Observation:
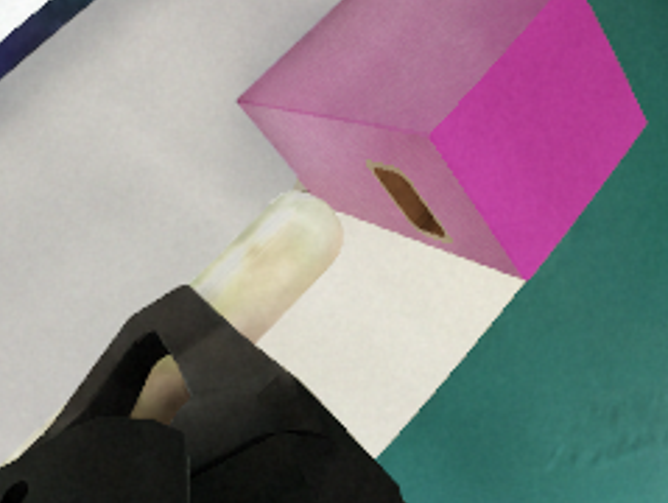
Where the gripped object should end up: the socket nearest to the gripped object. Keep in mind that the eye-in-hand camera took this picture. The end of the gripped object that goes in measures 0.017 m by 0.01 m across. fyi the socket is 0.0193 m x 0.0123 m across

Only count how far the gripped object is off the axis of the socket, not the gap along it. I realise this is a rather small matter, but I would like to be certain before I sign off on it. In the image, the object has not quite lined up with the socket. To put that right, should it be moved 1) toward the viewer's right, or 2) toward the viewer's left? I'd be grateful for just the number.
1
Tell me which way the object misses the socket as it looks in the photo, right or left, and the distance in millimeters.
Left, 11.5 millimeters
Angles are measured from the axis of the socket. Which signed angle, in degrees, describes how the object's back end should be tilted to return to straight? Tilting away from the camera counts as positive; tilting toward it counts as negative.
+3.8°
